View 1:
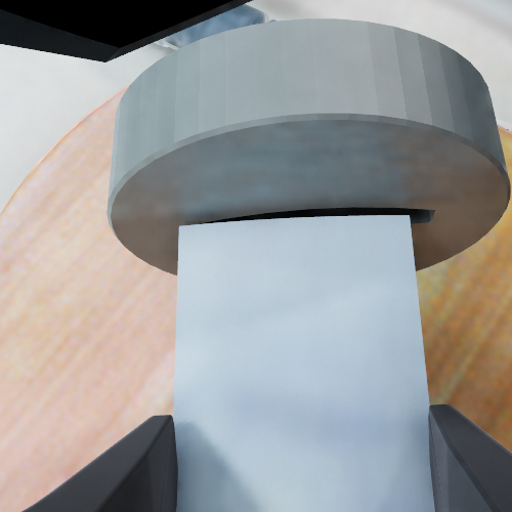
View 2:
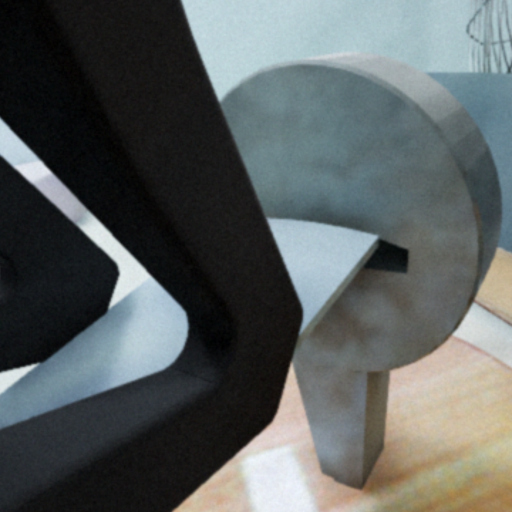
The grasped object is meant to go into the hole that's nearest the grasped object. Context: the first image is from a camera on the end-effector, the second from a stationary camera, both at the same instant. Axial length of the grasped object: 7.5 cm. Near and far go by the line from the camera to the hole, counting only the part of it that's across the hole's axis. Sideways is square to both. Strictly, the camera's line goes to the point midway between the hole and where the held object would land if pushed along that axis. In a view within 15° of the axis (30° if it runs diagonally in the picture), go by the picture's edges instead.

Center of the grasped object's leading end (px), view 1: (294, 221)
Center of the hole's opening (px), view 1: (309, 220)
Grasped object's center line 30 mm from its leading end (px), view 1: (302, 446)
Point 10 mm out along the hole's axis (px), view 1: (314, 284)
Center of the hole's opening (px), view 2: (310, 242)
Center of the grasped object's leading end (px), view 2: (293, 228)
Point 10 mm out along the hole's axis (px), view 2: (281, 264)
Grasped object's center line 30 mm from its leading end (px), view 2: (185, 330)
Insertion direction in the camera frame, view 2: [0.53, -0.47, 0.70]
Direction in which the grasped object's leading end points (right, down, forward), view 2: [0.52, -0.59, 0.61]
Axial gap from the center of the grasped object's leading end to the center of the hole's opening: 0.0015 m
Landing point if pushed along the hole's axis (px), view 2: (297, 225)
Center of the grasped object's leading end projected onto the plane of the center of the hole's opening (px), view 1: (293, 211)

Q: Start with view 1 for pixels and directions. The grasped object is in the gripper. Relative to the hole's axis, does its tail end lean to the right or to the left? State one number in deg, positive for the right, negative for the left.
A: -1

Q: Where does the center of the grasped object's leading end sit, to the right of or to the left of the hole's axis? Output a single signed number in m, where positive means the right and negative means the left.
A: -0.0024

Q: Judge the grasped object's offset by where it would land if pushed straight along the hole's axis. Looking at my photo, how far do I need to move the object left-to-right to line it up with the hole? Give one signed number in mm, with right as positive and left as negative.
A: +2.4 mm

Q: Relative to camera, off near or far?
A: Near

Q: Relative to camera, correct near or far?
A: Far

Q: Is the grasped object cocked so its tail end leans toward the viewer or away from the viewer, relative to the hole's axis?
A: Away

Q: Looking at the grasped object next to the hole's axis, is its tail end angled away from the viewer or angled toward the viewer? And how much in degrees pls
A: Away, 9°
